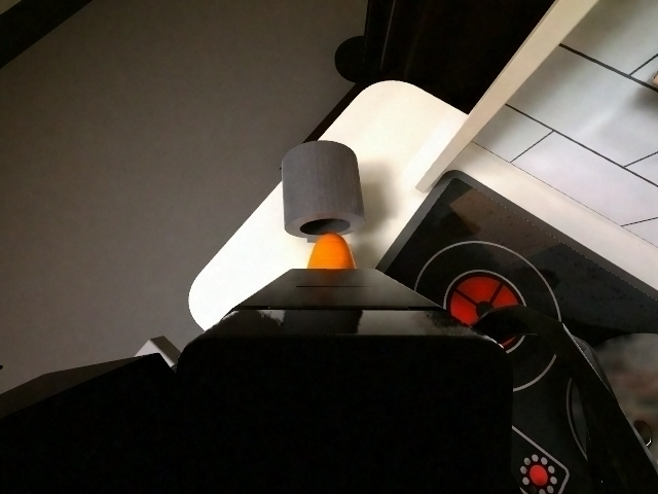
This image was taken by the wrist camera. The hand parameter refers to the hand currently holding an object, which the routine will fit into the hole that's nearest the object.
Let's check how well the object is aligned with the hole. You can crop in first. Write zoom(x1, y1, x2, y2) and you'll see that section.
zoom(260, 180, 370, 290)
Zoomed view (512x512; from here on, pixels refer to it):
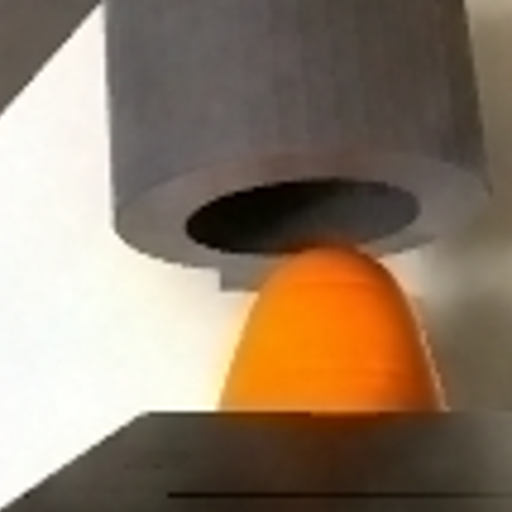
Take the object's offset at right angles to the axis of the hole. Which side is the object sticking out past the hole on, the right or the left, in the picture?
right
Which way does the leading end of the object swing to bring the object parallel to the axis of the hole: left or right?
left
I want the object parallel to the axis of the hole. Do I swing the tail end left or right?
right
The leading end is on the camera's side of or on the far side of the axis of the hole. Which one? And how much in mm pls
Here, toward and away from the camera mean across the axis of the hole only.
camera's side, 1.7 mm
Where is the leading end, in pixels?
(333, 249)
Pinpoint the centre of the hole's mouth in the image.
(303, 222)
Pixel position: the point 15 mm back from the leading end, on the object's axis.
(332, 359)
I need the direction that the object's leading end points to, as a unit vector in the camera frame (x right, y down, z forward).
[0.01, -0.98, 0.22]
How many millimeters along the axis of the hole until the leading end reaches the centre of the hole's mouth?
4.9 mm
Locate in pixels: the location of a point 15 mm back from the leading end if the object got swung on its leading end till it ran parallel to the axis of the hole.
(344, 358)
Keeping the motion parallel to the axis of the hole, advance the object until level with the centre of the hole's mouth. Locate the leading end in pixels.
(329, 215)
